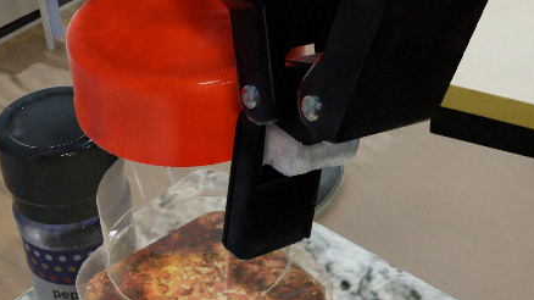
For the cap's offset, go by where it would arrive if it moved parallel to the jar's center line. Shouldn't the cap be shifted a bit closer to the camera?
No
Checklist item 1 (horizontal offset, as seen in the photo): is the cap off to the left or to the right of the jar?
Right
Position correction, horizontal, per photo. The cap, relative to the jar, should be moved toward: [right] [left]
Left
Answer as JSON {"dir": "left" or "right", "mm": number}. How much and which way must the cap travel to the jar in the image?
{"dir": "left", "mm": 2.8}
